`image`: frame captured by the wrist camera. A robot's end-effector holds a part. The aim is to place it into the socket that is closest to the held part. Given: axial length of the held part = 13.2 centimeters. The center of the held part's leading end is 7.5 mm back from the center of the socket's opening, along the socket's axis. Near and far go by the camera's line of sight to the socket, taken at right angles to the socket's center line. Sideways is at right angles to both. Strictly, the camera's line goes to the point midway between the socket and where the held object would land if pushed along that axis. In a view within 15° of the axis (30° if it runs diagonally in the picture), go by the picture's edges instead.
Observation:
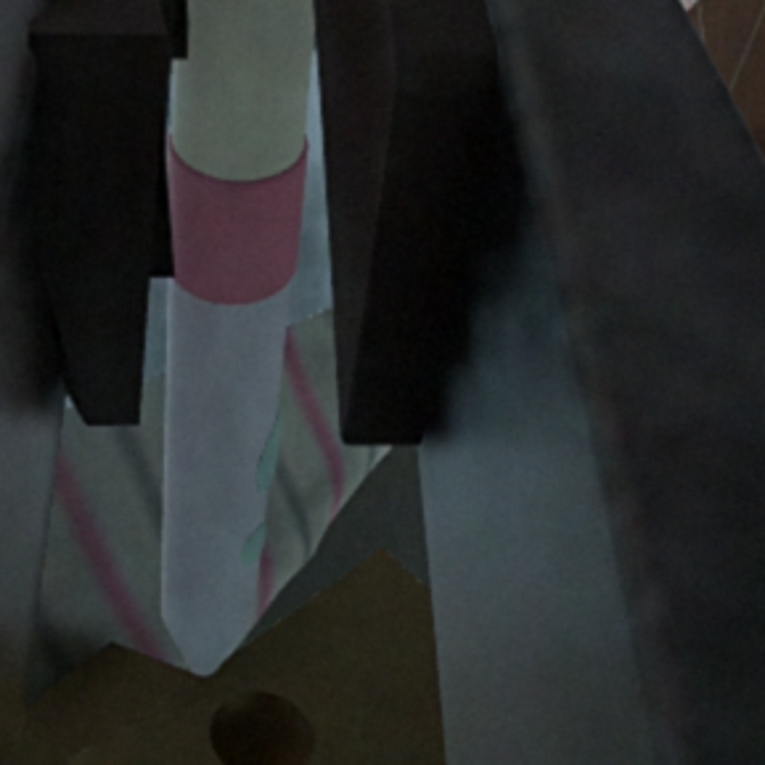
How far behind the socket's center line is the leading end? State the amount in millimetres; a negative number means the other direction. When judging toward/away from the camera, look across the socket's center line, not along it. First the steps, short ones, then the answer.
Leading end at (203, 663), socket at (263, 736)
Gap along the axis ≈ 7.5 mm
Pushed straight in, it lands at (190, 692)
Its miss has a component of 10.1 px away from the viewer
Scale that way ≈ 7.9 px/mm
Offset = 10.1 / 7.9 = 1.3 mm
Answer: +1.3
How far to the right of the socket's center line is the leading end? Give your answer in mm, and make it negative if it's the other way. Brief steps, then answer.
Leading end at (203, 663), socket at (263, 736)
Gap along the axis ≈ 7.5 mm
Pushed straight in, it lands at (190, 692)
Its miss has a component of 85.6 px to the left
Scale that way ≈ 9.26 px/mm
Offset = 85.6 / 9.26 = 9.2 mm
Answer: -9.2
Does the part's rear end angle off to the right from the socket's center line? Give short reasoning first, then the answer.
Leading end at (203, 663)
50 mm back along its center line: (224, 367)
If it were straight, that would be at (325, 387)
The difference has a component of 99.9 px to the left
At about 12.7 px/mm, that's 99.9 / 12.7 = 7.9 mm
Its rear end leans asin(7.9 / 50) = 9° that way, so its leading end points to the right
Answer: no
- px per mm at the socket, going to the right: 9.3
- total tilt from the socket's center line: 9°
